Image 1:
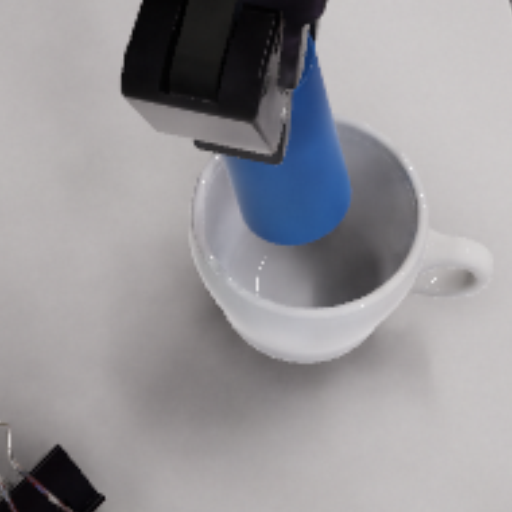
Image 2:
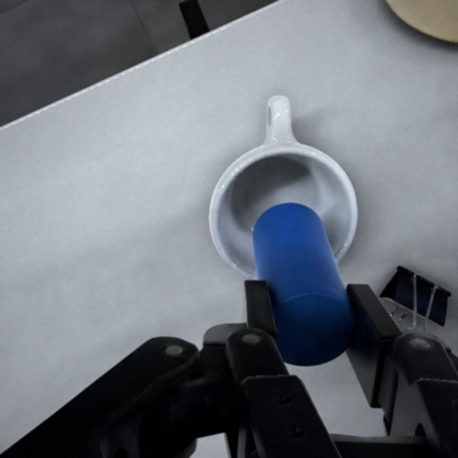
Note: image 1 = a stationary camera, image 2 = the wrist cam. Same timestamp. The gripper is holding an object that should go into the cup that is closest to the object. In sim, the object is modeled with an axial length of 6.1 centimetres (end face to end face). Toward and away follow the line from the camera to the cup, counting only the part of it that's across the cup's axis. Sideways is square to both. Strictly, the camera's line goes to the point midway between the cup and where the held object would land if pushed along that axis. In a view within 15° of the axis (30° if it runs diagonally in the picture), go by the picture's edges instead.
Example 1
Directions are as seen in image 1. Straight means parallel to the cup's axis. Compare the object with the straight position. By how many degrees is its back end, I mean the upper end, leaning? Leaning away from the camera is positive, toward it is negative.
+3°
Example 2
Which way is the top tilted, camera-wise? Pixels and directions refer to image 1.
Away from the camera.
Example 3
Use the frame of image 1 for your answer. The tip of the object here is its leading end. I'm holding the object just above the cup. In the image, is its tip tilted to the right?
Yes
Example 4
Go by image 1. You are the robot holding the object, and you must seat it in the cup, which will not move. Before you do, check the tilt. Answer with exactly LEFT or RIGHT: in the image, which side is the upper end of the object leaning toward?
LEFT
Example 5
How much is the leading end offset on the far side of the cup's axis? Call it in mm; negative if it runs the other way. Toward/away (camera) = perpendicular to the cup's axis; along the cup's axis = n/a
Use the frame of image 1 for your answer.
0.0
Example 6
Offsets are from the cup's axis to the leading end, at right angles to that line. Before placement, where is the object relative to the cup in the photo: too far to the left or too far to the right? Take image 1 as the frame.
It's too far to the left.
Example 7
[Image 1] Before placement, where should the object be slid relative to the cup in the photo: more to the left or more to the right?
It should be slid more to the right.
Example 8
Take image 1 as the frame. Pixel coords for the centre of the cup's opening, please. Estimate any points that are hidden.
(309, 210)
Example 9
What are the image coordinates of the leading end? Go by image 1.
(295, 198)
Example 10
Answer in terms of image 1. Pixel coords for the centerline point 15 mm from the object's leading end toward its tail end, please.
(285, 166)
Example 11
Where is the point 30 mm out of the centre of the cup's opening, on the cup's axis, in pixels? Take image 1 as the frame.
(314, 152)
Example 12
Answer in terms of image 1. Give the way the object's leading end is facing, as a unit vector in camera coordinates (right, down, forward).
[0.11, 0.56, 0.82]
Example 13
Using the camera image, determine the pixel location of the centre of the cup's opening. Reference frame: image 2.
(285, 221)
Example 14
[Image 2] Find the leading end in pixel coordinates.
(288, 234)
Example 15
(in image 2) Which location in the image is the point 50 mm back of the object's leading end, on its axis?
(304, 310)
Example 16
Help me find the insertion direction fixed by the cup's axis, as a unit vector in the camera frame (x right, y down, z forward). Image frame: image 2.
[-0.04, -0.30, 0.95]
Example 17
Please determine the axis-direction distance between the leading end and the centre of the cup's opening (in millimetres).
5.9 mm
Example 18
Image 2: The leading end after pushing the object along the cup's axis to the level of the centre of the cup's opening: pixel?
(285, 229)
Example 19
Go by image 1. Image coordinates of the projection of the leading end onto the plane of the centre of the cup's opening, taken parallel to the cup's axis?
(294, 209)
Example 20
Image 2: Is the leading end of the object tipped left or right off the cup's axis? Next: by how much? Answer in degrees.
Right, 7°
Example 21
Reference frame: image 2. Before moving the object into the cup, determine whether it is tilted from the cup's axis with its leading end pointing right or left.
Right
